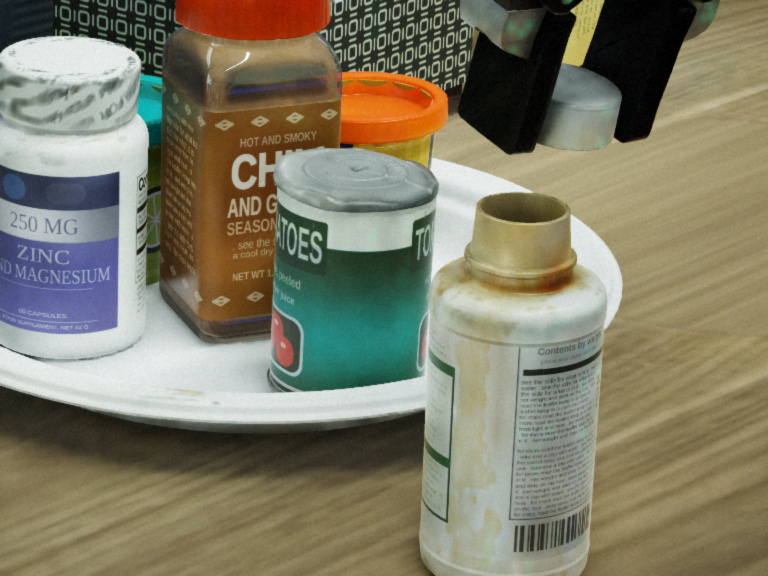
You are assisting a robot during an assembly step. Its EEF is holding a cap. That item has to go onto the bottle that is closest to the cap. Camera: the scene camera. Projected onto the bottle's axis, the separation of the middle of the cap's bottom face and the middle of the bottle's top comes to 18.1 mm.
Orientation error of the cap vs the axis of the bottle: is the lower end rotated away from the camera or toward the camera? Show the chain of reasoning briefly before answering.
If it were straight, the cap would be seen about 71° from end-on
It's seen about 68° from end-on
Its tail end leans 71 - 68 = 3° toward the camera, so its lower end points away from the camera
Final answer: Away

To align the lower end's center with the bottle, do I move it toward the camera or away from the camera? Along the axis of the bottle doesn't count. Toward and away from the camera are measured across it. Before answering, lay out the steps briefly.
Lower end at [554, 127], bottle at [523, 207]
Gap along the axis ≈ 18.1 mm
Pushed straight on, it lands at [549, 199]
Its miss has a component of 9.4 px away from the camera
Scale that way ≈ 1.47 px/mm
Offset = 9.4 / 1.47 = 6.4 mm
Final answer: Toward

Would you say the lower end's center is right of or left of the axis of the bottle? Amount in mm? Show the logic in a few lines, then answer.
Lower end at [554, 127], bottle at [523, 207]
Gap along the axis ≈ 18.1 mm
Pushed straight on, it lands at [549, 199]
Its miss has a component of 25.4 px right
Scale that way ≈ 4.25 px/mm
Offset = 25.4 / 4.25 = 6.0 mm
Final answer: Right, 6.0 mm
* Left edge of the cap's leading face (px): [496, 114]
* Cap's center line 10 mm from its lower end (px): [564, 88]
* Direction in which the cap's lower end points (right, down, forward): [-0.20, 0.87, 0.44]
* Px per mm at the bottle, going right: 4.3
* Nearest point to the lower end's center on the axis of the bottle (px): [528, 134]
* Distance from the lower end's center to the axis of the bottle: 8.8 mm
